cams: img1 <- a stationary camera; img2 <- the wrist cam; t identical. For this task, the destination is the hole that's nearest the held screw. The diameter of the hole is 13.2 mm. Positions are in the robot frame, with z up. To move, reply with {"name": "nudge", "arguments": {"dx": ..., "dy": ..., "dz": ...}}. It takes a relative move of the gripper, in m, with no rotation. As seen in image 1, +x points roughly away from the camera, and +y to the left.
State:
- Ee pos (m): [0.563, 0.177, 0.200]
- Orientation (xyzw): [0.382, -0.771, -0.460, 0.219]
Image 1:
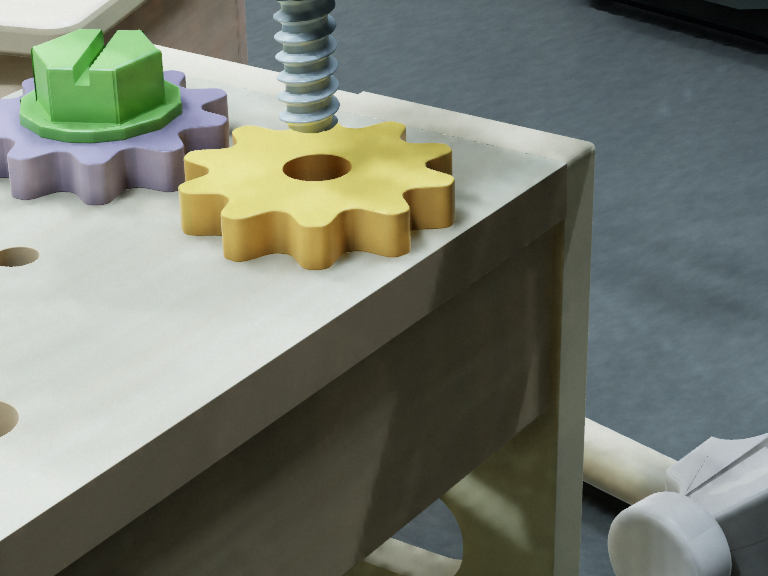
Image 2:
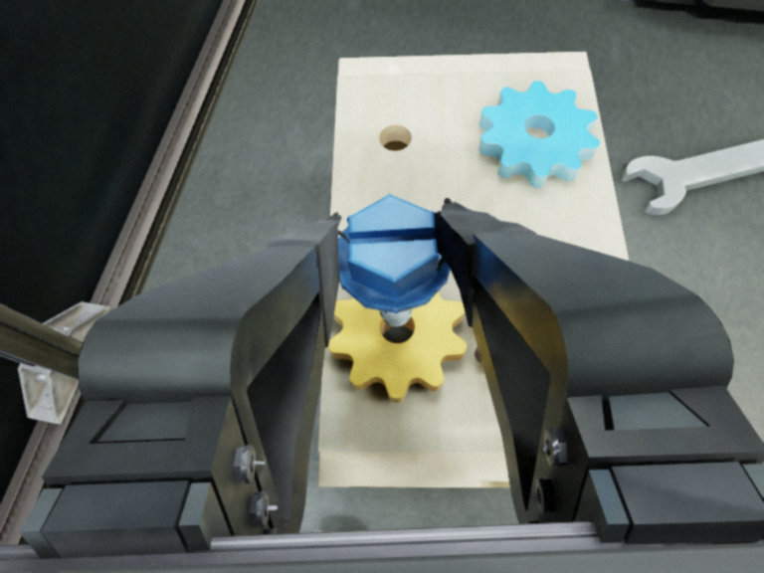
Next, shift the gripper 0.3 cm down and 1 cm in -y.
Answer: {"name": "nudge", "arguments": {"dx": 0.000, "dy": -0.010, "dz": -0.003}}

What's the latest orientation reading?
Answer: [0.382, -0.771, -0.460, 0.219]
